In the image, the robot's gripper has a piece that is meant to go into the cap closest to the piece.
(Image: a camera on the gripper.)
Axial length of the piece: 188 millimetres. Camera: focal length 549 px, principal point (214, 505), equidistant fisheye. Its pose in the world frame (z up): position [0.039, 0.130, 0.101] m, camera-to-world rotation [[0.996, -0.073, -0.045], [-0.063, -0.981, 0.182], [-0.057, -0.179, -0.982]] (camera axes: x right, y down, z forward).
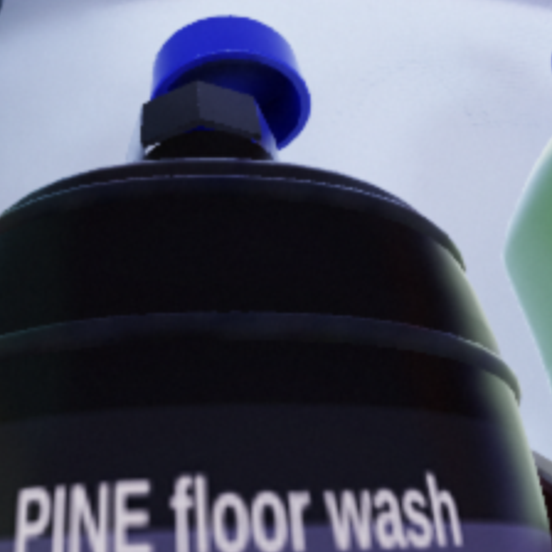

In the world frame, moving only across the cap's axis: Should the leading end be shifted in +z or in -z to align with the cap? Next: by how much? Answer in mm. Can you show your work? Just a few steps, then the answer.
Move right ≈ 6.3 mm, along [1.00, 0.00, 0.02]
Move away from the camera ≈ 2.6 mm, along [0.02, 0.03, -1.00]
z: 6.3 × 0.02 + 2.6 × -1.0 = -2.5 mm
So: -z, 2.5 mm
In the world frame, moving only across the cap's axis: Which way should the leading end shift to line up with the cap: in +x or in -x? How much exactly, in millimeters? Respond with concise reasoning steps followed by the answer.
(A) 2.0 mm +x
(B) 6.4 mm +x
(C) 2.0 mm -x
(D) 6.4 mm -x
Move right ≈ 6.3 mm, along [1.00, 0.00, 0.02]
Move away from the camera ≈ 2.6 mm, along [0.02, 0.03, -1.00]
x: 6.3 × 1.0 + 2.6 × 0.02 = 6.4 mm
So: B
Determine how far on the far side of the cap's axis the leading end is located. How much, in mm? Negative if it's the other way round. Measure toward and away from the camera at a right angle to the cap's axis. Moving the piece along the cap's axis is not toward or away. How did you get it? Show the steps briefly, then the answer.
Leading end at (200, 140), cap at (230, 112)
Gap along the axis ≈ 10.8 mm
Pushed straight in, it lands at (197, 106)
Its miss has a component of 9.3 px towards the camera
Scale that way ≈ 3.55 px/mm
Offset = 9.3 / 3.55 = 2.6 mm
So: -2.6
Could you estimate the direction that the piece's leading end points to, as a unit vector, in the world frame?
[0.01, 0.99, -0.13]
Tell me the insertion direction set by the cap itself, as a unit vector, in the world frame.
[0.00, 1.00, 0.03]
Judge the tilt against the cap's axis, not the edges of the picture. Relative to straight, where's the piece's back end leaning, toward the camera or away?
It's leaning toward the camera.
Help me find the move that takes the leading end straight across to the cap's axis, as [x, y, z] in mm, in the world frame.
[6.3, 0.1, -2.5]
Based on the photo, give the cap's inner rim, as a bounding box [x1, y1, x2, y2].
[159, 58, 301, 159]
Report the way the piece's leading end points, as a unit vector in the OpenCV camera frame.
[-0.05, -0.95, 0.31]
